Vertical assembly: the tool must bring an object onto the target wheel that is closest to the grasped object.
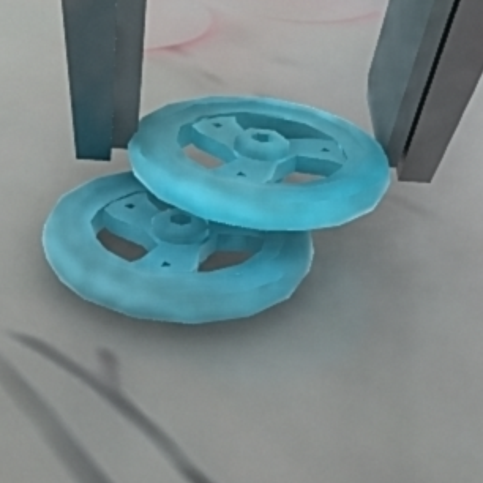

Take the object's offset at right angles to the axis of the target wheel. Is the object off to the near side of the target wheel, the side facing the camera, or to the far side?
far
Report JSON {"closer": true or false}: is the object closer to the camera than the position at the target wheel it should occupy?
{"closer": false}
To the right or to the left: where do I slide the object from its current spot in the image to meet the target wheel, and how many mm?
To the left, 8 mm
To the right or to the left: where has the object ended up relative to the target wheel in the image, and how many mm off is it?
To the right, 8 mm
